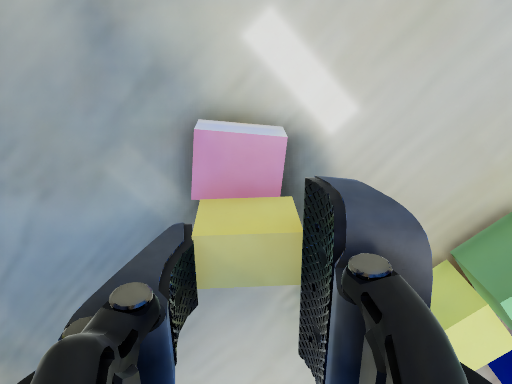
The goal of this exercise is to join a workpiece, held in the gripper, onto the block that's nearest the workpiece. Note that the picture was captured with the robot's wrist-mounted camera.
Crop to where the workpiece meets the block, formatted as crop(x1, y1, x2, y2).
crop(90, 74, 400, 384)
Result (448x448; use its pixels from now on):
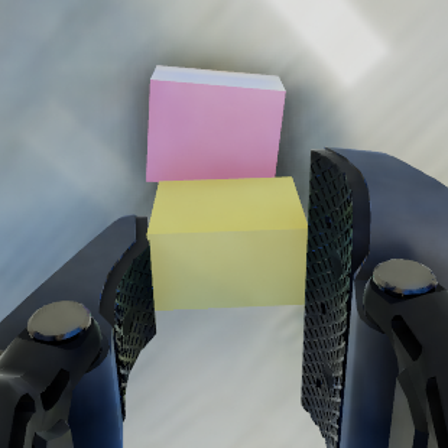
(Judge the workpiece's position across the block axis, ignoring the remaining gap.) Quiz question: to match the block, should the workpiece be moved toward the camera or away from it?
Toward it
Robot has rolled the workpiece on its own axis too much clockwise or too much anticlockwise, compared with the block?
anticlockwise
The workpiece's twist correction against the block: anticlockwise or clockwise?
The twist correction is clockwise.
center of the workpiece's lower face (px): [227, 212]
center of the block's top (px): [214, 137]
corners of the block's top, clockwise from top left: [149, 78], [286, 90], [273, 191], [145, 181]
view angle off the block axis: 18°
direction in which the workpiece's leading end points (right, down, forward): [-0.03, -0.36, 0.93]
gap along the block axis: 2 mm
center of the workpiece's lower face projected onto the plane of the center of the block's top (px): [226, 209]
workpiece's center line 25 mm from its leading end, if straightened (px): [229, 268]
